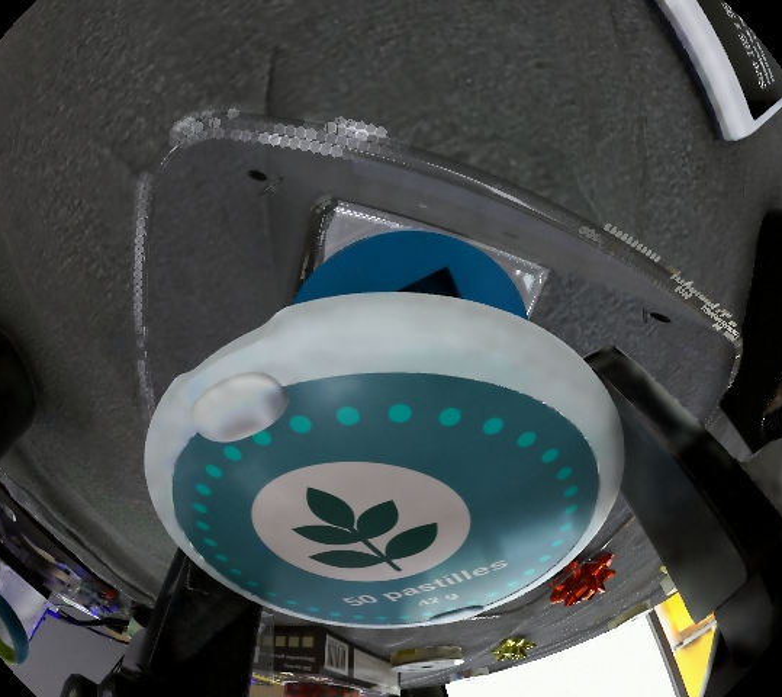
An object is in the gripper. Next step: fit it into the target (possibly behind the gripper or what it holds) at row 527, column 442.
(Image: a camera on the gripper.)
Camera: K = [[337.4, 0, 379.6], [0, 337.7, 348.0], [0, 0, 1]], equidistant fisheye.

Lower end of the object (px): (386, 533)
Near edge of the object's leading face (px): (340, 293)
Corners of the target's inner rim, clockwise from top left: (163, 130), (744, 350), (518, 612), (194, 577)
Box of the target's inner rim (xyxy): [163, 130, 744, 612]
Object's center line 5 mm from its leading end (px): (387, 559)
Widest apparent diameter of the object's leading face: 462 px
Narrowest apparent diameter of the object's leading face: 318 px
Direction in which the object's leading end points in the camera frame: [-0.01, -0.43, 0.90]
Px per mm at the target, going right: 5.9
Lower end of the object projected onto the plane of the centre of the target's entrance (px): (386, 525)

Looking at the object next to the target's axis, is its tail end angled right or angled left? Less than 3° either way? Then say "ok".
ok

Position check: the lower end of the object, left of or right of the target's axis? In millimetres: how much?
9.2 mm left

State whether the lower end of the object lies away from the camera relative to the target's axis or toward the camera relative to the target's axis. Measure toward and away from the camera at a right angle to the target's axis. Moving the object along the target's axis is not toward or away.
Toward

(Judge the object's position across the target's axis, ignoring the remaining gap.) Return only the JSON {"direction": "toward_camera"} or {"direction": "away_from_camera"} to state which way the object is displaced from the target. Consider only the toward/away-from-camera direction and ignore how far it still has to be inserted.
{"direction": "toward_camera"}

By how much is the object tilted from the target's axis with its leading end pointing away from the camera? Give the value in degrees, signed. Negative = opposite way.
0
